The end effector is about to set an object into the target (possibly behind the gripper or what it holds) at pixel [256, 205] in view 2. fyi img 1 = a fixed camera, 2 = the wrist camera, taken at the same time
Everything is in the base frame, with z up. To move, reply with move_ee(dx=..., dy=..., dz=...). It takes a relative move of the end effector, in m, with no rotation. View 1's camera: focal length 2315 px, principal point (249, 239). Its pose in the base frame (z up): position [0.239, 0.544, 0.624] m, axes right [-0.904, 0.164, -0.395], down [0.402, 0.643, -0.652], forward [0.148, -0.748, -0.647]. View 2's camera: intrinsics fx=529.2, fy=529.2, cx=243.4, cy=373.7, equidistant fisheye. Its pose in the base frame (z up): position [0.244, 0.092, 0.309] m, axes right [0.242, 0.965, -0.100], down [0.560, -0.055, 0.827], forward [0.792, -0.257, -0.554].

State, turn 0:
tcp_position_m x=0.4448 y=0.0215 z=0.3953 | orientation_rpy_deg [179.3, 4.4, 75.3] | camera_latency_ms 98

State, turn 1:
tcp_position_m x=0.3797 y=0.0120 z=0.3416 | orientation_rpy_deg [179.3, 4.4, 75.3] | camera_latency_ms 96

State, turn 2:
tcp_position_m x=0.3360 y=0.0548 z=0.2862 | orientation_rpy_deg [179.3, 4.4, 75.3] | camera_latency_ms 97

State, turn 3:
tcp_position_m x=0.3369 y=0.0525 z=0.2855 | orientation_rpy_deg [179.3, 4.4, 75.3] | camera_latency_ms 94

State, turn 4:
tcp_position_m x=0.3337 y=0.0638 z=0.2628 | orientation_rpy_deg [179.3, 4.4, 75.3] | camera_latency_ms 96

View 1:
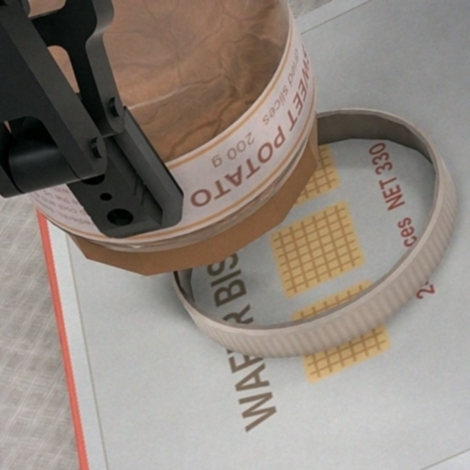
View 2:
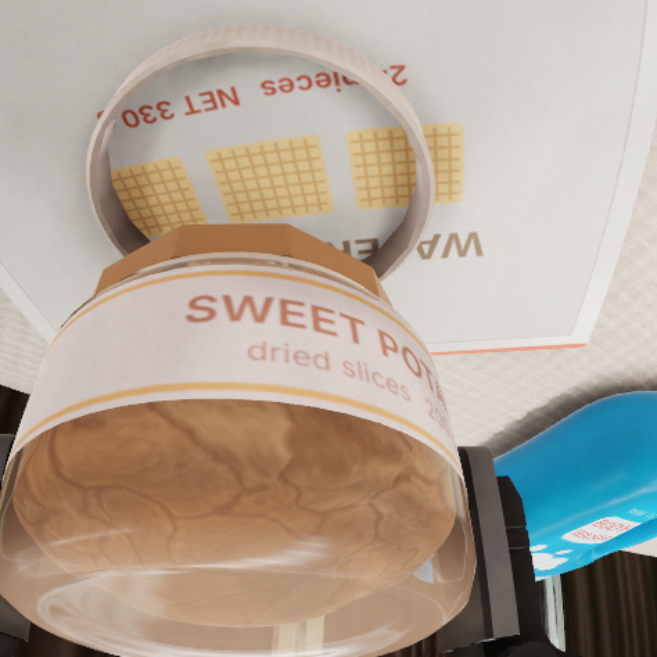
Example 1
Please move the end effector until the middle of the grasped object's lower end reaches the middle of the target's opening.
move_ee(dx=-0.0219, dy=0.0064, dz=-0.0283)
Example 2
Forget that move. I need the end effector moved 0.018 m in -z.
move_ee(dx=0.0000, dy=0.0000, dz=-0.0180)
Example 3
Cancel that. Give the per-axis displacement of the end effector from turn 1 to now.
x=-0.0460 y=0.0518 z=-0.0788
